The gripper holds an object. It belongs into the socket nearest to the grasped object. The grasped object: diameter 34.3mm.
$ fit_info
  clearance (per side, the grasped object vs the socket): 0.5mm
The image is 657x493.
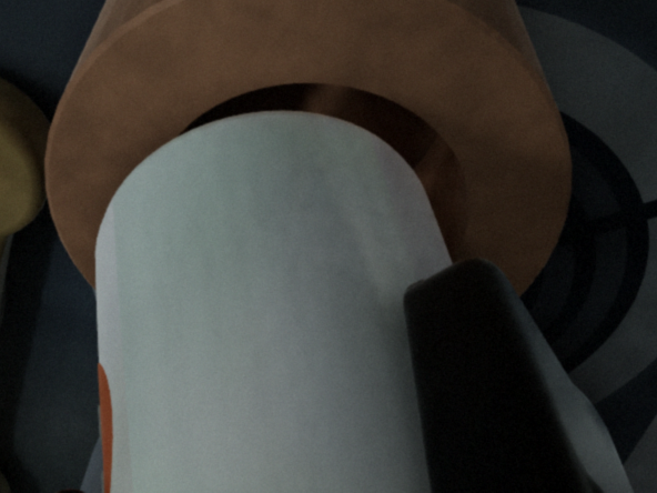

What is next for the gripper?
Tilt the object's back end 10.7° to the left, pivoting on its leading end. Move the object 4.7 mm to the right and 1.5 mm further from the camera. Then guide it straight in.
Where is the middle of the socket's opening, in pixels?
(311, 219)
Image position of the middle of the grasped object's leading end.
(267, 240)
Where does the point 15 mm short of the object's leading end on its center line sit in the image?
(289, 349)
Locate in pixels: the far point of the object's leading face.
(265, 347)
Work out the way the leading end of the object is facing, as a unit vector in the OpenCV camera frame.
[-0.21, -0.65, 0.73]
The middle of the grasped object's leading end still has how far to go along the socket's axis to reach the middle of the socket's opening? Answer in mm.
5.4 mm
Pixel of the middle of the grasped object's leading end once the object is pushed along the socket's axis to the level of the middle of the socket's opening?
(270, 207)
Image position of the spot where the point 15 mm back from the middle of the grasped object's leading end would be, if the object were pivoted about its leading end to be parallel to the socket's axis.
(258, 352)
